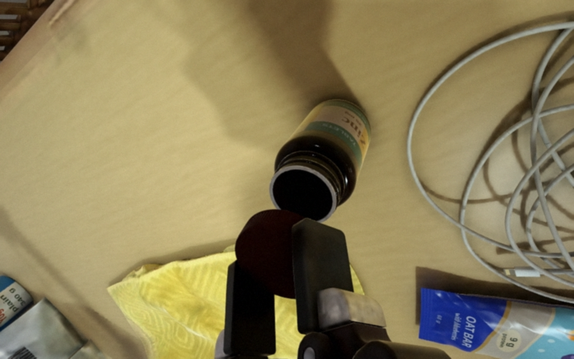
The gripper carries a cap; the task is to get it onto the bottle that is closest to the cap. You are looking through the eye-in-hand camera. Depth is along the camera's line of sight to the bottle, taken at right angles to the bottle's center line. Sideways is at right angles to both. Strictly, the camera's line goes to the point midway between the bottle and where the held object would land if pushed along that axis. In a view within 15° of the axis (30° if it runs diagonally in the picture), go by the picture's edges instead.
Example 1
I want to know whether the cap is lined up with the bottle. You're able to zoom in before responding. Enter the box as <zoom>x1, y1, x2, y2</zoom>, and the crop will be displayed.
<zoom>220, 150, 410, 340</zoom>
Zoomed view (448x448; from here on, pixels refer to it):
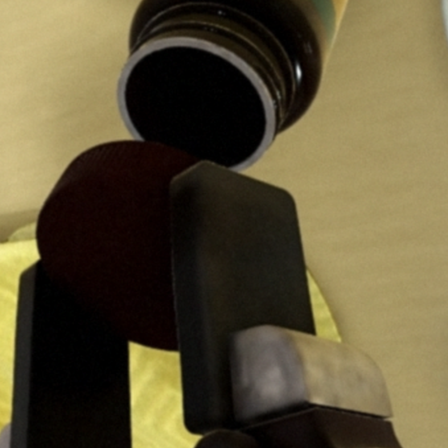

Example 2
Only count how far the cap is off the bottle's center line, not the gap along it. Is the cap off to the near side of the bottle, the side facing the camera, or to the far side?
far

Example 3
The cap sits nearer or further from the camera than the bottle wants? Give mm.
Further, 4.3 mm.

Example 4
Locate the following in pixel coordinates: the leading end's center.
(159, 230)

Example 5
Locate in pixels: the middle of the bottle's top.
(192, 111)

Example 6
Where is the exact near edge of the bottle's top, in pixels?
(224, 49)

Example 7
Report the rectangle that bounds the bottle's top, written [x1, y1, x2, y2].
[115, 38, 274, 178]

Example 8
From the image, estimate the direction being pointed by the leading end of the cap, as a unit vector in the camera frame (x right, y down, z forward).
[0.35, -0.52, 0.78]

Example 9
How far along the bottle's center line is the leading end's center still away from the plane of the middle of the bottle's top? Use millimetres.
29.8 mm

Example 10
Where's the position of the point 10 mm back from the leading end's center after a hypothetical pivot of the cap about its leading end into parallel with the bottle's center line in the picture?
(140, 269)

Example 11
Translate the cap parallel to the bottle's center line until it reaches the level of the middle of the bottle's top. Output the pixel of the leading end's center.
(206, 136)
